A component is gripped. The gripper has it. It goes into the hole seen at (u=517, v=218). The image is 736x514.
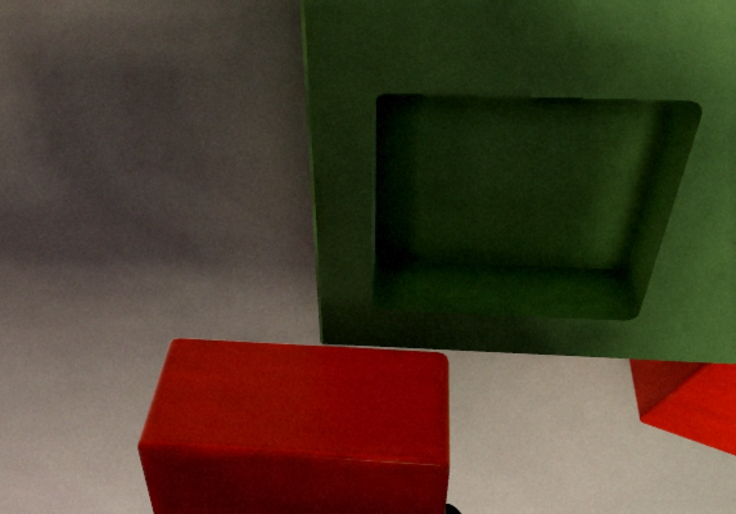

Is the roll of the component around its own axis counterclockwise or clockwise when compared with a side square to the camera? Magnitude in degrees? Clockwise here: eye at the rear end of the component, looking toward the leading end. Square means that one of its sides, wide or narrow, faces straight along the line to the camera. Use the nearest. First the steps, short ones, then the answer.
Across its leading end, its midline runs from (185, 423) to (441, 439)
Square to the camera, that would run from (184, 414) to (439, 449)
So it's rolled about 7° counterclockwise
So: Counterclockwise, 7°

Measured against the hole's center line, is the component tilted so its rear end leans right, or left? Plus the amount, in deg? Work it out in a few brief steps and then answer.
Leading end at (311, 431)
10 mm back along its center line: (302, 500)
If it were straight, that would be at (302, 504)
The difference has a component of 0.1 px left
At about 8.67 px/mm, that's 0.1 / 8.67 = 0.0 mm
Its rear end leans asin(0.0 / 10) = 0° that way
So: 0°

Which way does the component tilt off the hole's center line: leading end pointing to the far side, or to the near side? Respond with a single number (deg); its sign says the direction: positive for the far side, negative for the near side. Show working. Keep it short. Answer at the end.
Leading end at (311, 431)
10 mm back along its center line: (302, 500)
If it were straight, that would be at (302, 504)
The difference has a component of 3.6 px to the near side
At about 4.56 px/mm, that's 3.6 / 4.56 = 0.8 mm
Its rear end leans asin(0.8 / 10) = 5° that way, so its leading end points to the far side
So: +5

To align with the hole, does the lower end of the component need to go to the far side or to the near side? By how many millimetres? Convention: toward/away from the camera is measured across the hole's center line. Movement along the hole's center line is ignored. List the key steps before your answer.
Leading end at (311, 431), hole at (517, 218)
Gap along the axis ≈ 17.0 mm
Pushed straight in, it lands at (324, 326)
Its miss has a component of 113.8 px to the far side
Scale that way ≈ 5.49 px/mm
Offset = 113.8 / 5.49 = 20.7 mm
So: Near side, 20.7 mm
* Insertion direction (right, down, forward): [0.09, -0.70, 0.70]
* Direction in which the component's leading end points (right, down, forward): [0.10, -0.65, 0.76]
